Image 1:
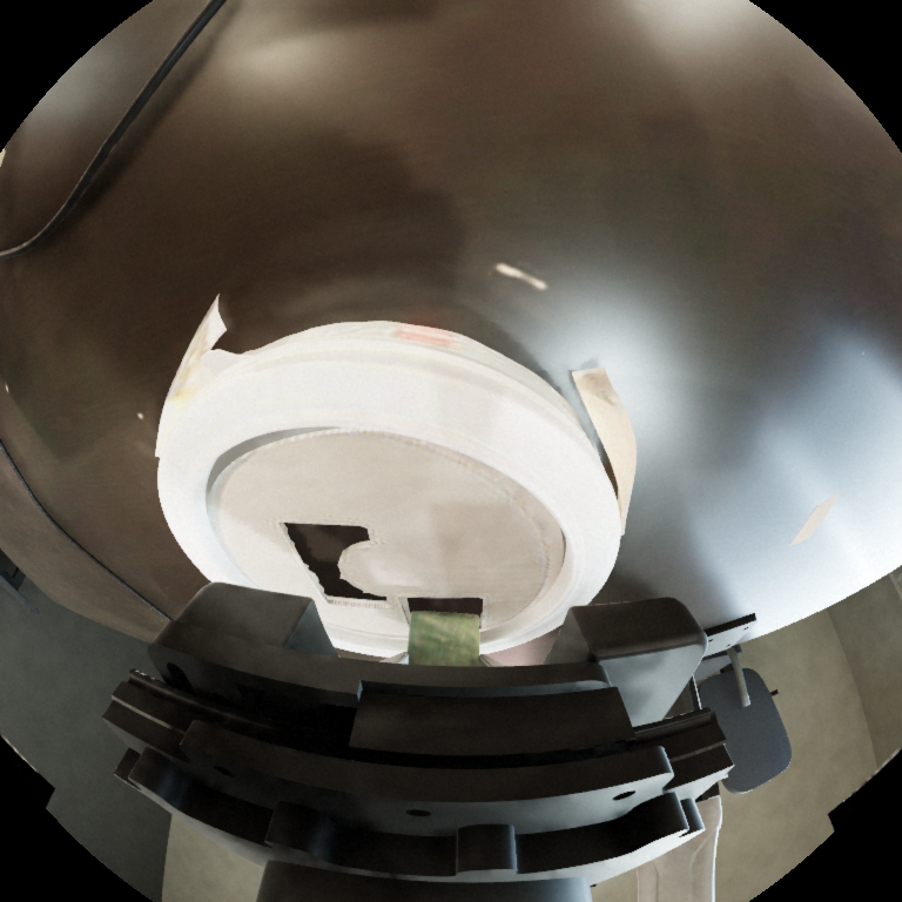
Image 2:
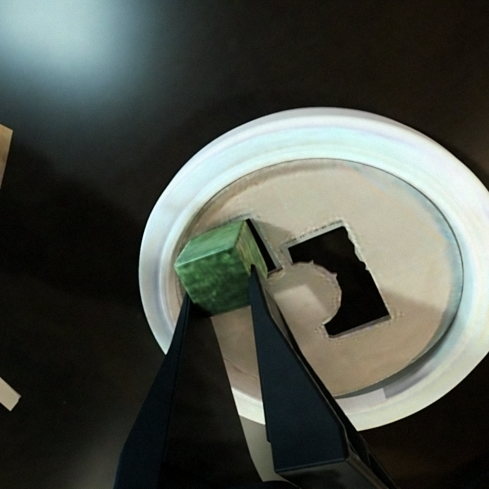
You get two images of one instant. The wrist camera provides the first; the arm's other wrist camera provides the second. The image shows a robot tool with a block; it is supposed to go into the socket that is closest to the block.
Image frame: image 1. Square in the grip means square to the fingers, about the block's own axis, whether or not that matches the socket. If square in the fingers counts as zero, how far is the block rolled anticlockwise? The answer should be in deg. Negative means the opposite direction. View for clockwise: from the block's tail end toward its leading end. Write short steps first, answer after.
Across its leading end, its midline runs from (411, 622) to (475, 626)
Square in the fingers, that would run from (411, 623) to (475, 625)
So it's rolled about 2° clockwise
=> -2
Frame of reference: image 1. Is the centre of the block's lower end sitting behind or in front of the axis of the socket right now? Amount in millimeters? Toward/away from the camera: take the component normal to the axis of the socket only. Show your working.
Image 1: leading end at (443, 624), socket at (443, 614)
Image 2: leading end at (229, 253), socket at (234, 256)
Let g be the gap along the axis, d the offset away from image 1's camera, and s the offset to the right in image 1
s ≈ 0.5 mm
In image 1 it looks 4.7 mm out along the axis: 0.9 g + 0.43 d = 4.7
In image 2 it looks -0.5 mm out along the axis: 0.47 g - 0.64 d + 0.61 s = -0.5
Solving: g = 3.4 mm, d = 3.8 mm
=> Behind, 3.8 mm
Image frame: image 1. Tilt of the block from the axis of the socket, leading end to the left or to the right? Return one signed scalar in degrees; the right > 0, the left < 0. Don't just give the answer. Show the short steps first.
Leading end at (443, 624)
20 mm back along its center line: (441, 664)
If it were straight, that would be at (442, 664)
The difference has a component of 0.1 px to the left
At about 2.28 px/mm, that's 0.1 / 2.28 = 0.0 mm
Its tail end leans asin(0.0 / 20) = 0° that way
=> 0
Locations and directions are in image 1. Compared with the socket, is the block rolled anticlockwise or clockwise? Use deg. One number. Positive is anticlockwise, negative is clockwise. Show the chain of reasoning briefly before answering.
Across its leading end, its midline runs from (411, 622) to (475, 626)
Matched to the socket, that would run from (412, 624) to (475, 624)
So it's rolled about 7° clockwise
=> -7
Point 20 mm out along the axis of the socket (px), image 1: (441, 654)
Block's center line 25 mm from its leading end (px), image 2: (219, 279)
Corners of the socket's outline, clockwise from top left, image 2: (186, 243), (248, 211), (283, 269), (222, 296)
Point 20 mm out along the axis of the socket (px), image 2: (227, 276)
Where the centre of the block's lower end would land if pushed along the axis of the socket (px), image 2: (230, 250)
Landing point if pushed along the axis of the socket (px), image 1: (444, 618)
